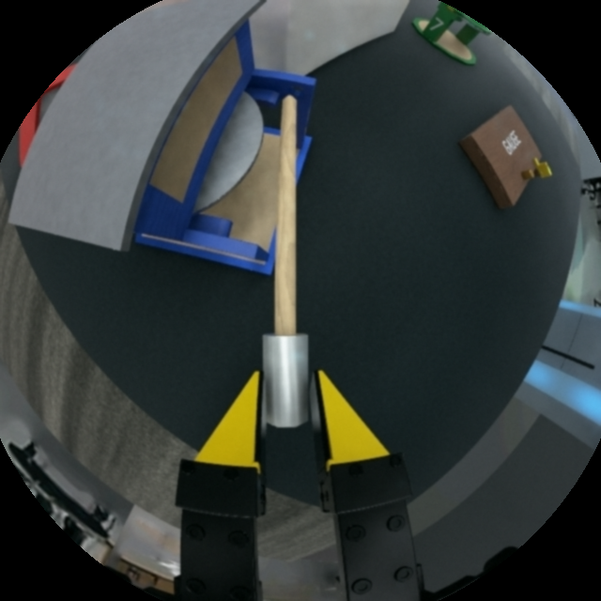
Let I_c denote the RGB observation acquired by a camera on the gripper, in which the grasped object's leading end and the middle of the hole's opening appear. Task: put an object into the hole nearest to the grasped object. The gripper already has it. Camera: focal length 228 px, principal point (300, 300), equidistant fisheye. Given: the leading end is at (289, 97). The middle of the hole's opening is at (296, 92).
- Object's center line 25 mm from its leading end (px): (288, 119)
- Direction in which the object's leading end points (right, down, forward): [0.00, -1.00, 0.09]
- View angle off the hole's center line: 48.2°
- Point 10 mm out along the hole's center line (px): (292, 101)
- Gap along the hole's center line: 1.5 cm
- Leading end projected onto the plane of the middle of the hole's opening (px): (296, 83)
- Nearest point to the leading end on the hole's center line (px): (289, 106)
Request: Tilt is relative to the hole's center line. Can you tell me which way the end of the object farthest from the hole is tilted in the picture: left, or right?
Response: Right
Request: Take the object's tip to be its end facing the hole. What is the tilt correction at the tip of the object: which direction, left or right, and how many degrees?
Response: Right, 10.8°
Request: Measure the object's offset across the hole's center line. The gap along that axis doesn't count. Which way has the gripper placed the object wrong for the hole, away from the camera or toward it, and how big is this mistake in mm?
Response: Toward the camera, 10 mm.
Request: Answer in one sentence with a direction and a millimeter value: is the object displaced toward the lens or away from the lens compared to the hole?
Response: It is displaced 10 mm toward the lens.
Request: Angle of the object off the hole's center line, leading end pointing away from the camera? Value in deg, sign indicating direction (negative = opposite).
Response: 17.5
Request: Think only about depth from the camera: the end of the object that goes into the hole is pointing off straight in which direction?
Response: Away from the camera
